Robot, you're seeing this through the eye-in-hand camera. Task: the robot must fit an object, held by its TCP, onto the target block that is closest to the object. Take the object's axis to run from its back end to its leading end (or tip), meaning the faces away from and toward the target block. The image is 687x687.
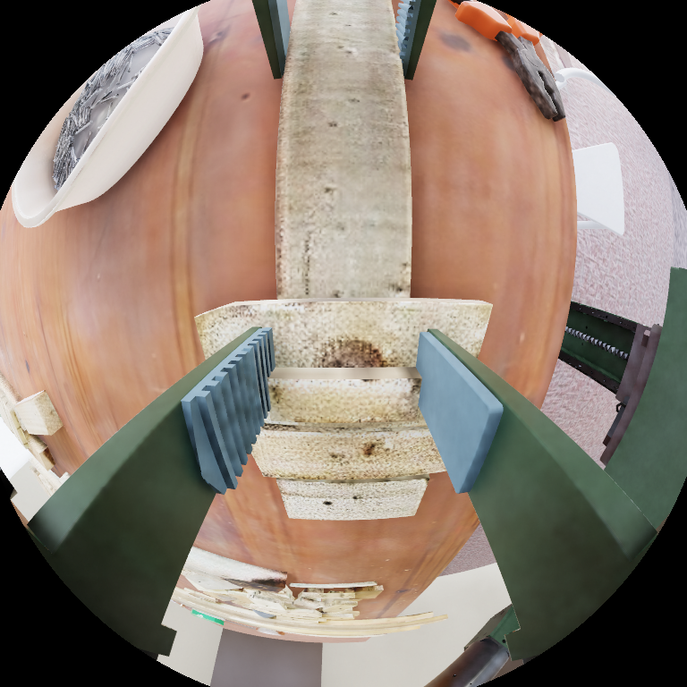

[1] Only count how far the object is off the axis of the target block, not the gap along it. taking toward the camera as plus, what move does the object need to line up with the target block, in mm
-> +5 mm
